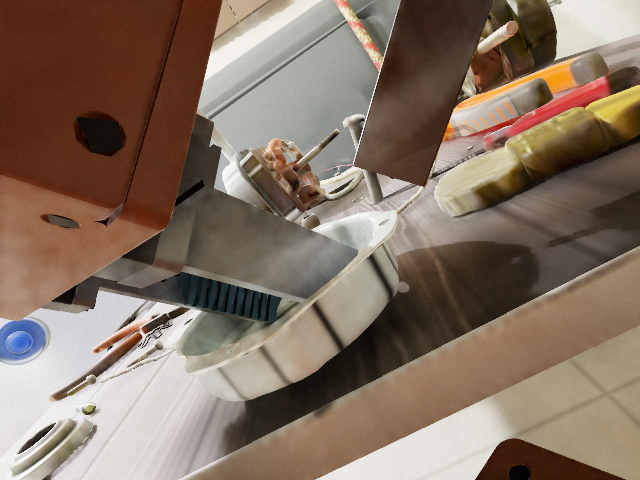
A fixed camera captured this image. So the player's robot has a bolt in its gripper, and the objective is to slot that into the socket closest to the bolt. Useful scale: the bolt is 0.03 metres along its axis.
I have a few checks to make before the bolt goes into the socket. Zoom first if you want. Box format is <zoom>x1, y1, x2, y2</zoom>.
<zoom>300, 120, 450, 270</zoom>
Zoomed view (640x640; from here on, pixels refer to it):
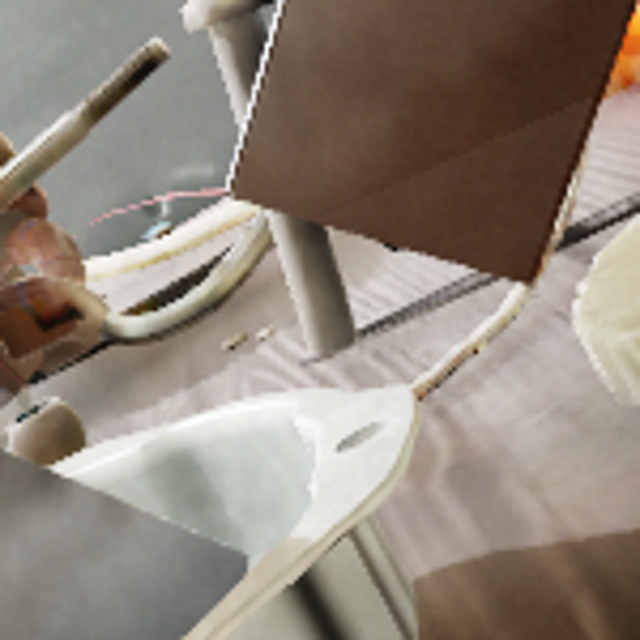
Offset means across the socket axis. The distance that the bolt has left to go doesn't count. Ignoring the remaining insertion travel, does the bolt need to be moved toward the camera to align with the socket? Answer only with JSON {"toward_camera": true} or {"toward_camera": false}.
{"toward_camera": true}
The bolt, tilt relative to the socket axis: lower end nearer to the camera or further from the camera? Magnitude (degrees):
Further, 2 degrees
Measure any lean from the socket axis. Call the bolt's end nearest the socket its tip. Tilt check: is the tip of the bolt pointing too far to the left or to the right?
left
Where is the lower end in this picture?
(336, 348)
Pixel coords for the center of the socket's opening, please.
(360, 436)
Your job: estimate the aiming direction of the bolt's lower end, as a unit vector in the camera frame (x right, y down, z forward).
[0.33, 0.91, 0.27]
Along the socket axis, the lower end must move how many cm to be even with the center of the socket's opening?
0.68 cm
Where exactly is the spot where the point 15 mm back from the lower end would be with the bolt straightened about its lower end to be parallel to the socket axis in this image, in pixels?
(243, 188)
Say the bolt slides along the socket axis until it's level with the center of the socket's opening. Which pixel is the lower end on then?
(377, 418)
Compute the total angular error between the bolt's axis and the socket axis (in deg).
12 degrees
